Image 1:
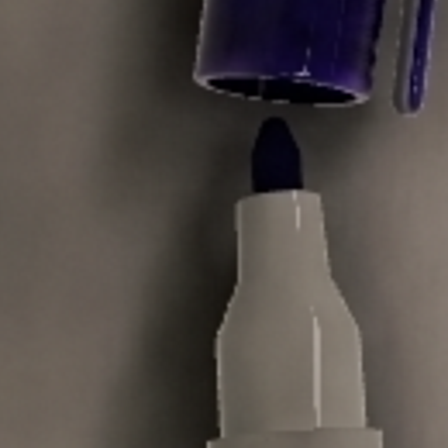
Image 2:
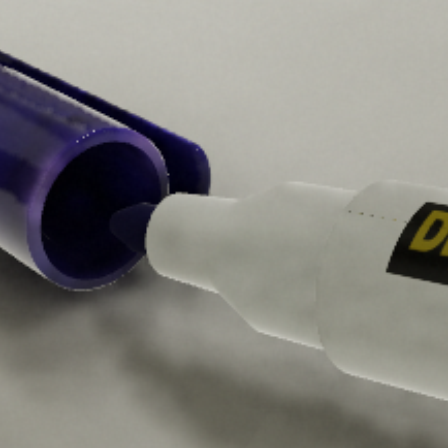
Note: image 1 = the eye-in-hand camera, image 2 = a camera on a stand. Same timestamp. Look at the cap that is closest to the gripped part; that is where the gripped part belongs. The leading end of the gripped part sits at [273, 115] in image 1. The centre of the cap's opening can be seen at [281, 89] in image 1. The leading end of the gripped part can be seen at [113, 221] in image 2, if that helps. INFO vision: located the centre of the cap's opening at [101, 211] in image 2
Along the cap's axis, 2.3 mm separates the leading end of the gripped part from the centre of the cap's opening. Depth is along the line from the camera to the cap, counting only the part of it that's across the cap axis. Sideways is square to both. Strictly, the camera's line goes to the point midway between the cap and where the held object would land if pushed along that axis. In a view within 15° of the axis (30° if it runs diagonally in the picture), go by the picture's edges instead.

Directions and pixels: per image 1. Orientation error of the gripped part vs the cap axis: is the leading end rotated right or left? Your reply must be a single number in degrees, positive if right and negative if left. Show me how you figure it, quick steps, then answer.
Leading end at [273, 115]
20 mm back along its center line: [287, 340]
If it were straight, that would be at [240, 341]
The difference has a component of 45.6 px right
At about 11.43 px/mm, that's 45.6 / 11.43 = 4.0 mm
Its tail end leans asin(4.0 / 20) = 12° that way, so its leading end points left
Answer: -12
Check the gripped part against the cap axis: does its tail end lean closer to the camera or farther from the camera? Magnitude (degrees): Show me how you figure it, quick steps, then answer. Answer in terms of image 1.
If it were straight, the gripped part would be seen about 82° from end-on
It's seen about 76° from end-on
Its tail end leans 82 - 76 = 6° closer to the camera, so its leading end points farther from the camera
Answer: 6 degrees closer
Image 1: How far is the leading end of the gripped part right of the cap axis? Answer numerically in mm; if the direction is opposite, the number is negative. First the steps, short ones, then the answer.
Leading end at [273, 115], cap at [281, 89]
Gap along the axis ≈ 2.3 mm
Pushed straight in, it lands at [277, 89]
Its miss has a component of 4.3 px left
Scale that way ≈ 11.45 px/mm
Offset = 4.3 / 11.45 = 0.4 mm
Answer: -0.4
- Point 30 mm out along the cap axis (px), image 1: [232, 427]
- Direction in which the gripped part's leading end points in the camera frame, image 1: [-0.05, -1.00, 0.05]
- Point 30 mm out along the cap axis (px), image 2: [327, 343]
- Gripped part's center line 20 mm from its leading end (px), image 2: [289, 259]
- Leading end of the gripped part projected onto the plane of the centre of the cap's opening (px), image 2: [98, 212]
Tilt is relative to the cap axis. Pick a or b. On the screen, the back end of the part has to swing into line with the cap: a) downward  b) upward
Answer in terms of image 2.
a
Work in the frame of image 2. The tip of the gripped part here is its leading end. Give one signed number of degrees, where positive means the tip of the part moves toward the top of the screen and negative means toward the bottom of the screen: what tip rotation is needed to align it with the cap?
13
